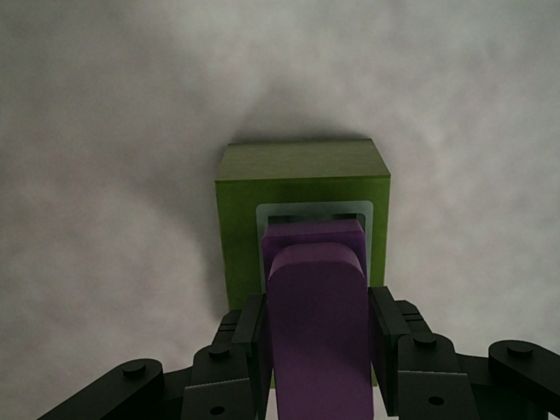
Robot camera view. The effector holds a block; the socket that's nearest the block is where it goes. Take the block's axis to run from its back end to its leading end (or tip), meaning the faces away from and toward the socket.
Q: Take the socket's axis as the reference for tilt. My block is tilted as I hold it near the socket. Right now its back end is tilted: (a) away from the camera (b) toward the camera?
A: b
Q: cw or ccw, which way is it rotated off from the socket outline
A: ccw
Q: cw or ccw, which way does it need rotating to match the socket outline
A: cw
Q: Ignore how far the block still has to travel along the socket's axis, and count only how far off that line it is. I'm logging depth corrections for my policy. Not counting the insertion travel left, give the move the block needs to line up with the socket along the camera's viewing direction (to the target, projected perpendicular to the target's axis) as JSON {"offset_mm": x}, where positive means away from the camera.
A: {"offset_mm": 2.1}
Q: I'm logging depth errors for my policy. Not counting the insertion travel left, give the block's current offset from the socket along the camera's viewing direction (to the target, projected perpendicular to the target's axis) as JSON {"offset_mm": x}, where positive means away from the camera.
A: {"offset_mm": -2.1}
